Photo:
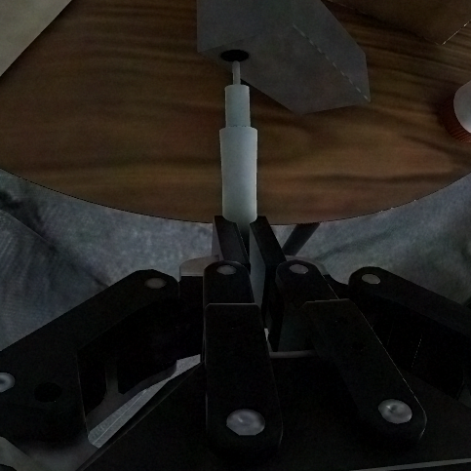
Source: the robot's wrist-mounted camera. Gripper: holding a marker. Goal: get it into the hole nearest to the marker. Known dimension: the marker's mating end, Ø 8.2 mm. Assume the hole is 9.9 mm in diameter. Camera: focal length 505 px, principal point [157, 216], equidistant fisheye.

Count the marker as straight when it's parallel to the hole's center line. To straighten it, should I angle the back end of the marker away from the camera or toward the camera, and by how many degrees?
Toward the camera, 4.7 degrees

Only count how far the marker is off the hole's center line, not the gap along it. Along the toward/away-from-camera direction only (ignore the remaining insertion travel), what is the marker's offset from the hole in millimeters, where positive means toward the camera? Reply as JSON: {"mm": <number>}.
{"mm": -1.8}
